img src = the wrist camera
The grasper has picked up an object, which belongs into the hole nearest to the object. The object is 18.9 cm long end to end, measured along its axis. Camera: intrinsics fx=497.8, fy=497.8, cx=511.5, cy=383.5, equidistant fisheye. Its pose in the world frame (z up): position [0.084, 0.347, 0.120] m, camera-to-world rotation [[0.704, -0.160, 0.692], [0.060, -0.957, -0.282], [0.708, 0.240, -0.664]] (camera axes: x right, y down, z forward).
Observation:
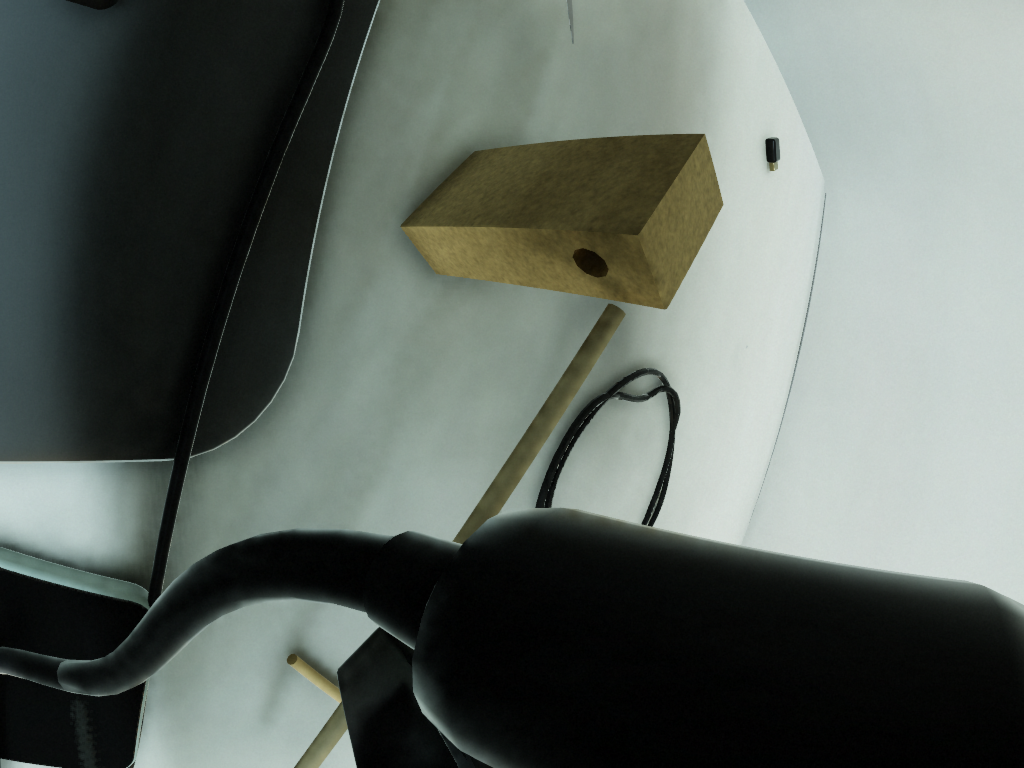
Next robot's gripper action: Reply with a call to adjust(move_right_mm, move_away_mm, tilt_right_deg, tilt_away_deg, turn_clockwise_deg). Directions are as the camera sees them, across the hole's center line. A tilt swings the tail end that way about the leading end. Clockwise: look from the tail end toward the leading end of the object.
adjust(-9.8, -3.5, -1, -15, 0)
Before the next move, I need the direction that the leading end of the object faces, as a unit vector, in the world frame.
[0.55, 0.82, 0.16]
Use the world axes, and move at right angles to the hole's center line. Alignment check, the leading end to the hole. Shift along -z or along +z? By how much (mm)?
-z, 5.0 mm
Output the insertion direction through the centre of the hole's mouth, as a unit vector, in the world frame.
[0.72, 0.70, 0.00]
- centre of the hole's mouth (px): [590, 263]
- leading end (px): [616, 309]
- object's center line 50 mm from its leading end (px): [483, 515]
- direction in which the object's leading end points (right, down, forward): [0.55, -0.84, 0.04]
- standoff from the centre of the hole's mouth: 3.6 mm
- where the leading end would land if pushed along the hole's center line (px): [624, 297]
